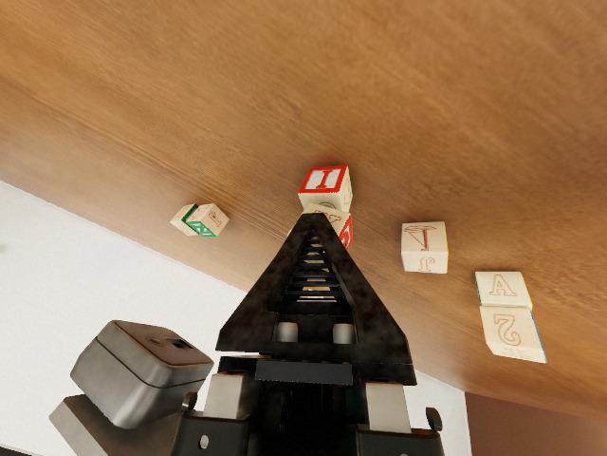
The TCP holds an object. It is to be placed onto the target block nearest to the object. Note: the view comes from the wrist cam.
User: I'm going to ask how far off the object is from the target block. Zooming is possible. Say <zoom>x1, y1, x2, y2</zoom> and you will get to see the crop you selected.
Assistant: <zoom>270, 170, 390, 290</zoom>
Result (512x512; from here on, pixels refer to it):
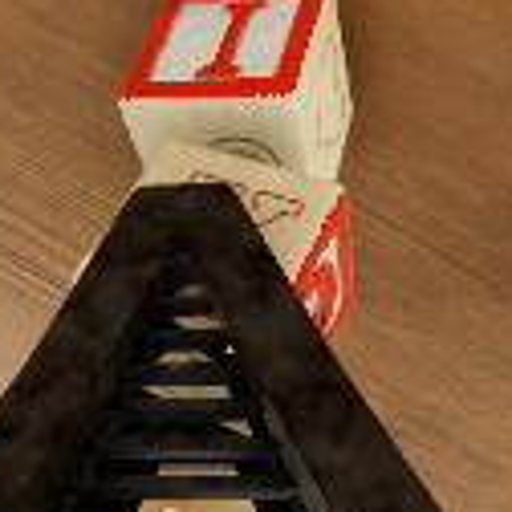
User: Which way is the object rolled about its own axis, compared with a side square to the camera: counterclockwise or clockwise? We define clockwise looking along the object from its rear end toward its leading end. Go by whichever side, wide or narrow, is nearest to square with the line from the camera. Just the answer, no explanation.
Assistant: Counterclockwise
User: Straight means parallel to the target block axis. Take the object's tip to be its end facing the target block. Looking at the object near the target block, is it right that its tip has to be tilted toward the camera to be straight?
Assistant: No
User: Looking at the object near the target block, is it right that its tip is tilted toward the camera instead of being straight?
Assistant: Yes
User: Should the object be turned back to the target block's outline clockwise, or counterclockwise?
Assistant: counterclockwise
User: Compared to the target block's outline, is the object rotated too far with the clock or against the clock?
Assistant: with
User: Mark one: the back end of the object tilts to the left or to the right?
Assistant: left
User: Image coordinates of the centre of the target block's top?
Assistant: x=221, y=167
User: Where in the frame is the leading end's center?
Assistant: x=265, y=218
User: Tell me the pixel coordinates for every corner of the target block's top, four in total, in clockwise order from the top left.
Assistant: x=112, y=99, x=294, y=95, x=324, y=230, x=164, y=223
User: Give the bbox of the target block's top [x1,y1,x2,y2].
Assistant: [112, 95, 324, 230]
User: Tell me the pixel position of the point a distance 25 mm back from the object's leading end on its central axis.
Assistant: x=191, y=342
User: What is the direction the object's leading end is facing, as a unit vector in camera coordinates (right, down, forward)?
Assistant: [0.50, -0.76, 0.42]
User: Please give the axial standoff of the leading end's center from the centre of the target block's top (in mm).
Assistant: 6.8 mm
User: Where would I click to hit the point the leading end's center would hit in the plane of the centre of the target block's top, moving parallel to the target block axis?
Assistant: x=274, y=187
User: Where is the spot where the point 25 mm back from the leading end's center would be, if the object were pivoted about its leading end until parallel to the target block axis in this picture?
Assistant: x=225, y=346
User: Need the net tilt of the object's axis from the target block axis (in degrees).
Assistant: 14 degrees
